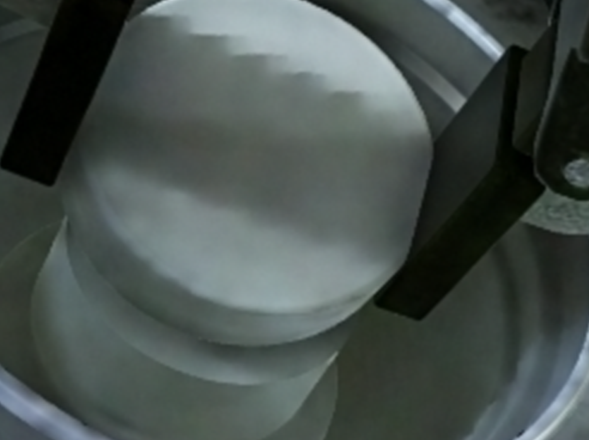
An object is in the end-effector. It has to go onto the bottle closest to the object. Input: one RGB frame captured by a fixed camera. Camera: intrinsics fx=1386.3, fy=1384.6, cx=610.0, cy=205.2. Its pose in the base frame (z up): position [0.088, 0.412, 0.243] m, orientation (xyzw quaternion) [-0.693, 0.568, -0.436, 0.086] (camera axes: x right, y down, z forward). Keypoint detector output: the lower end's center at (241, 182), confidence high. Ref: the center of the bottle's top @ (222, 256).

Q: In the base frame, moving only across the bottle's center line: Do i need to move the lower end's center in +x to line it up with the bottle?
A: no
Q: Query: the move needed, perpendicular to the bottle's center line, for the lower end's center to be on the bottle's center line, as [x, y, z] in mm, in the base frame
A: [-7.6, -1.1, 0.0]
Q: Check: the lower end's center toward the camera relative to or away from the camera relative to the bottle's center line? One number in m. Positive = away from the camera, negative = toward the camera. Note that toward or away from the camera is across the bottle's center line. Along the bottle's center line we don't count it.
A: 0.0072
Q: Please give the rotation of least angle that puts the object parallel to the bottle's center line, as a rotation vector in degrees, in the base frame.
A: [1, 17, 0]
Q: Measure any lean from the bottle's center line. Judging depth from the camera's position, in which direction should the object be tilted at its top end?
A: Away from the camera's position
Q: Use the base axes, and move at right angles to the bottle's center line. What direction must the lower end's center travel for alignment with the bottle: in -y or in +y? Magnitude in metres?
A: 0.0011 m -y
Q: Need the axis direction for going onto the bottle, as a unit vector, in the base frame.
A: [0.00, 0.00, -1.00]
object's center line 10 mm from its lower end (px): (262, 151)
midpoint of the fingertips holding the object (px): (233, 200)
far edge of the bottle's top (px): (273, 164)
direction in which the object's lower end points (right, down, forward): [-0.48, 0.38, 0.79]
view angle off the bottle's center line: 42°
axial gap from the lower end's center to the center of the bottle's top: 0.0069 m
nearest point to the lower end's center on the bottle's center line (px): (240, 225)
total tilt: 17°
